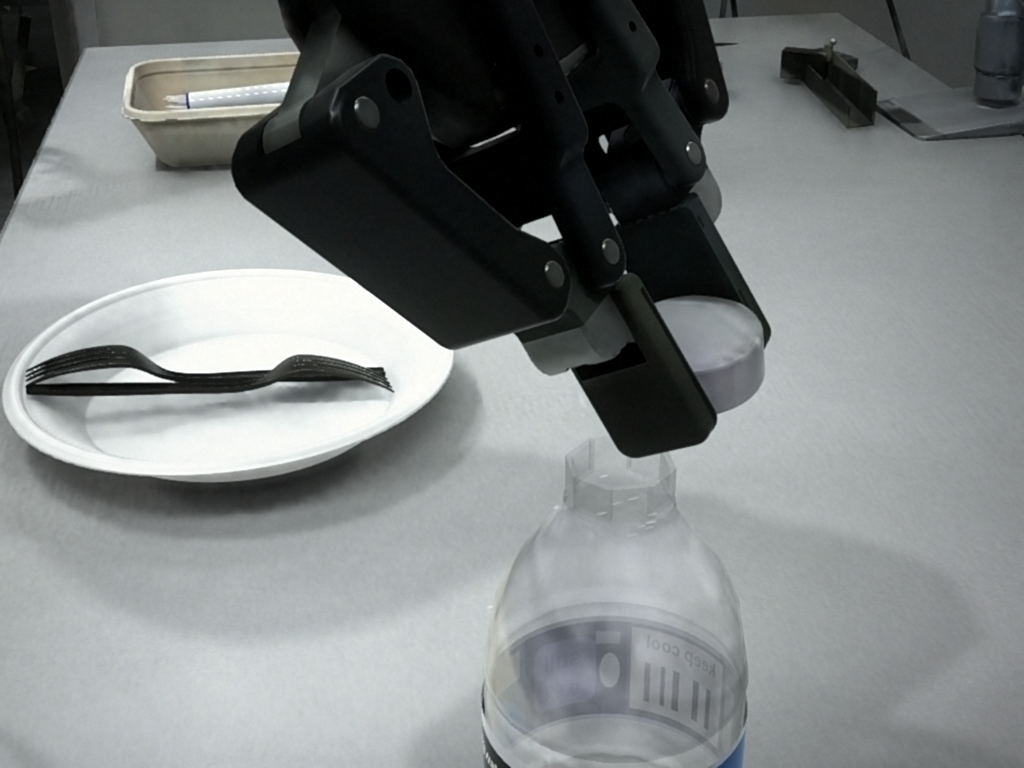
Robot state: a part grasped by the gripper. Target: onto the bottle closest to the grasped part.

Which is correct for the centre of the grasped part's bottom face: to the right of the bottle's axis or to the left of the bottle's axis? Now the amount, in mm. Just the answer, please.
15.0 mm right

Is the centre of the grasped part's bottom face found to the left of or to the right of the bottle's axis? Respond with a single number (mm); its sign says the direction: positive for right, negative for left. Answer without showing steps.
15.0

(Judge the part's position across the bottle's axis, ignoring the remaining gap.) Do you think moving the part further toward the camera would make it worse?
No

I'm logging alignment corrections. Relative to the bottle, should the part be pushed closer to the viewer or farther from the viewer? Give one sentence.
It should be pushed closer to the viewer.

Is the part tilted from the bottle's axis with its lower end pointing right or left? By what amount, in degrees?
6.4° right

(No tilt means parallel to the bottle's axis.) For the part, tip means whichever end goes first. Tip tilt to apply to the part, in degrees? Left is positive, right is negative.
+6.4°

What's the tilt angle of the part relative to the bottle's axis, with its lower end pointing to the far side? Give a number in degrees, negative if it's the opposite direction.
7.6

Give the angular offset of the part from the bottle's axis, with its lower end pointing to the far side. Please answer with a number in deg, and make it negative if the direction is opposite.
7.6
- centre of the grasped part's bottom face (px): (694, 378)
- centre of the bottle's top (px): (620, 461)
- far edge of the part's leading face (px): (693, 340)
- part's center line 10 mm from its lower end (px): (691, 338)
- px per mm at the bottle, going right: 4.6

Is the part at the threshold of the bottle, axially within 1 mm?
no
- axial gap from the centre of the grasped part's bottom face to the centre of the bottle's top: 19.3 mm
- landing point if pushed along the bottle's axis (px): (690, 457)
